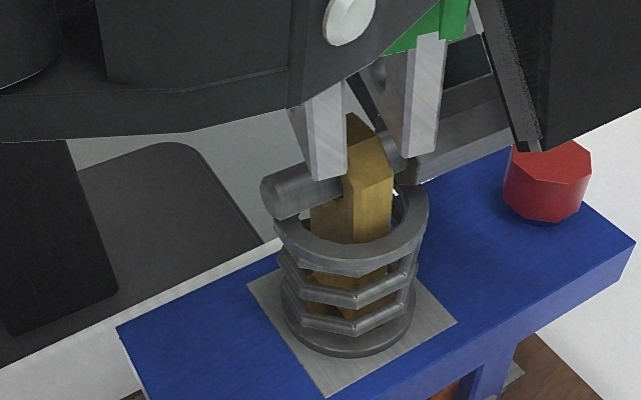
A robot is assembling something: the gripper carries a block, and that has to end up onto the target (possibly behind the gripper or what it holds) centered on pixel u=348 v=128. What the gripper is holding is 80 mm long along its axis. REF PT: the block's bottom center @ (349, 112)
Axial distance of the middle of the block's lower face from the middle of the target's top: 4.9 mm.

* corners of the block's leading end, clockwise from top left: (271, 76), (379, 51), (437, 154), (313, 185)
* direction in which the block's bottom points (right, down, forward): [0.05, 0.63, 0.78]
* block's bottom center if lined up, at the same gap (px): (348, 105)
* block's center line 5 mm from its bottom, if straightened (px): (350, 87)
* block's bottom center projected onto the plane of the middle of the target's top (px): (348, 136)
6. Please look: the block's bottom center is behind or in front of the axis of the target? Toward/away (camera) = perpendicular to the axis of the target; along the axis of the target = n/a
in front
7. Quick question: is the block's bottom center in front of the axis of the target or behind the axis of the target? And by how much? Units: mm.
2 mm in front
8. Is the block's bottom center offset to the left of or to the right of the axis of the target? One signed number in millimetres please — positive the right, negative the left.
0
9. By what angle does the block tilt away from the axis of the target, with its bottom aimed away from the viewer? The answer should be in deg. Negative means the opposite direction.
6
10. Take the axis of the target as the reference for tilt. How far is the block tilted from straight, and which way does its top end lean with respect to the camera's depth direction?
6 degrees, top end toward the camera
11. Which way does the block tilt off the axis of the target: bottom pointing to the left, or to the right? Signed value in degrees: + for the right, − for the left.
2
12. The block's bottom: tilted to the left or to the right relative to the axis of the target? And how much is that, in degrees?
2 deg right
